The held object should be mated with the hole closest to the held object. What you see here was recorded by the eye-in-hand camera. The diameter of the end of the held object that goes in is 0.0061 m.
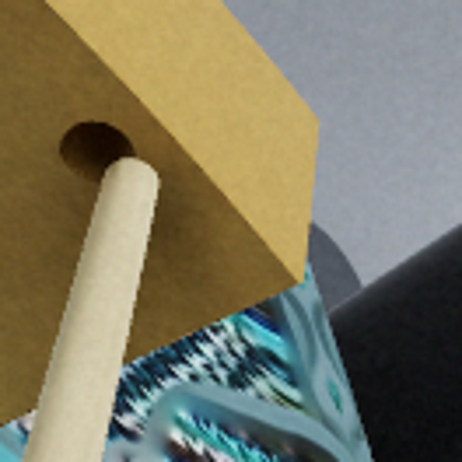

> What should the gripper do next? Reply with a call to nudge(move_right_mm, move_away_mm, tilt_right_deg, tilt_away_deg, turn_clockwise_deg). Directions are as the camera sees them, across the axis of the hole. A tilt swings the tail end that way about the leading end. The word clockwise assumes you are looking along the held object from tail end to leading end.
nudge(-4.5, 0.1, -1, 3, 0)
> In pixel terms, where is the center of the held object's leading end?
x=132, y=177
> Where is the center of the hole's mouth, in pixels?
x=97, y=152
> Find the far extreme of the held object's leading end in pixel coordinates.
x=125, y=198
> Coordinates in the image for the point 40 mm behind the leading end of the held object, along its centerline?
x=73, y=413
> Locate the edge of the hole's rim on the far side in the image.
x=88, y=181
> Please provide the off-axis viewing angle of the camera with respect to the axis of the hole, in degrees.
34 degrees
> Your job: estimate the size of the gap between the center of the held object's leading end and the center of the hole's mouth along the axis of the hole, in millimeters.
2.7 mm
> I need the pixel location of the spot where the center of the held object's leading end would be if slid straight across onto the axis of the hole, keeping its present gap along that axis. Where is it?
x=92, y=165
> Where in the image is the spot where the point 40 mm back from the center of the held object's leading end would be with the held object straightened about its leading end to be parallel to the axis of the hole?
x=57, y=426
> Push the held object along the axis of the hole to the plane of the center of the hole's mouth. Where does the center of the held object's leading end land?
x=136, y=164
